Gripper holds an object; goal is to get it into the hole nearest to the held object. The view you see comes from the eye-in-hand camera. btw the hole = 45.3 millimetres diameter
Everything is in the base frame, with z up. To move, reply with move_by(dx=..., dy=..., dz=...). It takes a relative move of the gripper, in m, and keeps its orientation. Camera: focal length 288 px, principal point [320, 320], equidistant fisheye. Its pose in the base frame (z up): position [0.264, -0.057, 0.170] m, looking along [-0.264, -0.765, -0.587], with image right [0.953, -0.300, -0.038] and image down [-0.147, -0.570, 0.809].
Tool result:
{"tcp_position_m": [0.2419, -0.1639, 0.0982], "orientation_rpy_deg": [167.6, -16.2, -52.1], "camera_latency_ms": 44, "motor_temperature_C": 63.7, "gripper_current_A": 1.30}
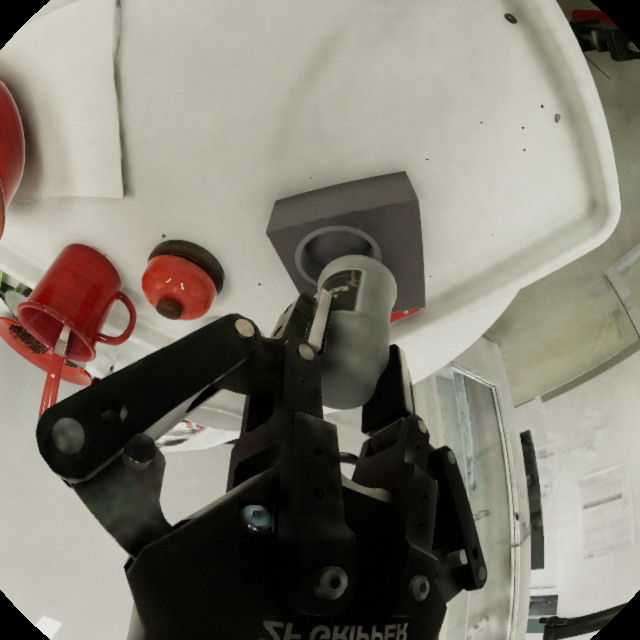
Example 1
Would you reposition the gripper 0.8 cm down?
move_by(dx=0.0000, dy=0.0000, dz=-0.0080)
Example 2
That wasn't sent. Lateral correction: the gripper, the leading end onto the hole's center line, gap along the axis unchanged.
move_by(dx=-0.0096, dy=0.0052, dz=0.0000)
